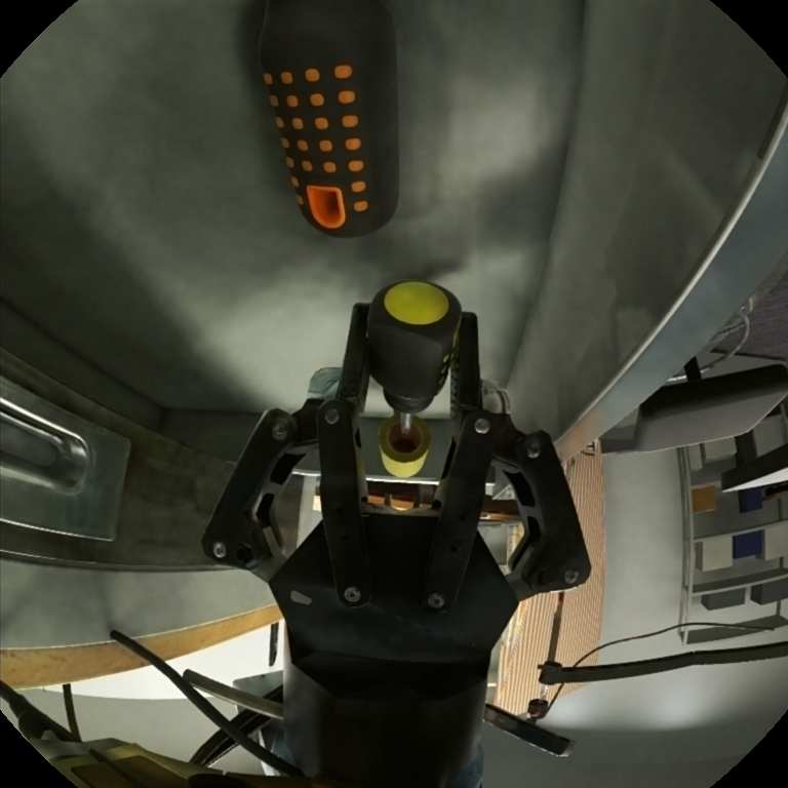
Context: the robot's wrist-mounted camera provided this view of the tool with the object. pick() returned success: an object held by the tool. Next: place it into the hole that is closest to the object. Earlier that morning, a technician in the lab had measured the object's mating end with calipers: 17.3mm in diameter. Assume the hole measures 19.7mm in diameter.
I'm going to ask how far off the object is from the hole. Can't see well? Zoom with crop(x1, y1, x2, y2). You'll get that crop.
crop(370, 340, 500, 470)
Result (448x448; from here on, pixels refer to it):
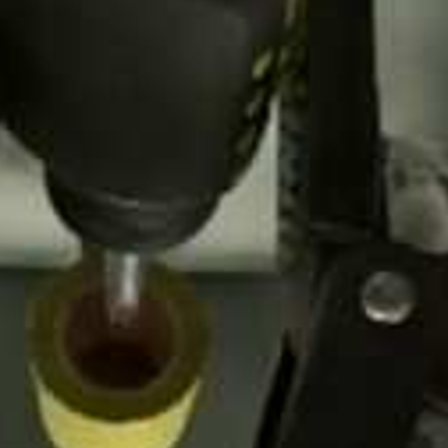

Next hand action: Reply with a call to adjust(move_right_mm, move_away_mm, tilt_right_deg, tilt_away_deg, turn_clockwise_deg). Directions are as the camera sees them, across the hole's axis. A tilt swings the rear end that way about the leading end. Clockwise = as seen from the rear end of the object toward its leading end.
adjust(-0.1, 0.5, 0, -10, 0)

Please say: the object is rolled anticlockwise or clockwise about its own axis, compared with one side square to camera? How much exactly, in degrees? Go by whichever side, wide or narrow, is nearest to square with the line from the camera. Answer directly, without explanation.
clockwise, 4°

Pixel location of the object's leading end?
(121, 317)

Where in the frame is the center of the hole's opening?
(119, 335)

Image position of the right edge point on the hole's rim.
(175, 339)

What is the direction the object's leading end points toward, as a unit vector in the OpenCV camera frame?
[-0.01, 0.53, 0.85]

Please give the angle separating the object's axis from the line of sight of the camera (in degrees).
26°

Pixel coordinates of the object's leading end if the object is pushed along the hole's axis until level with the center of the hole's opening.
(119, 338)

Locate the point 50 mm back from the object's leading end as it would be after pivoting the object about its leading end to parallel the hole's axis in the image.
(129, 205)
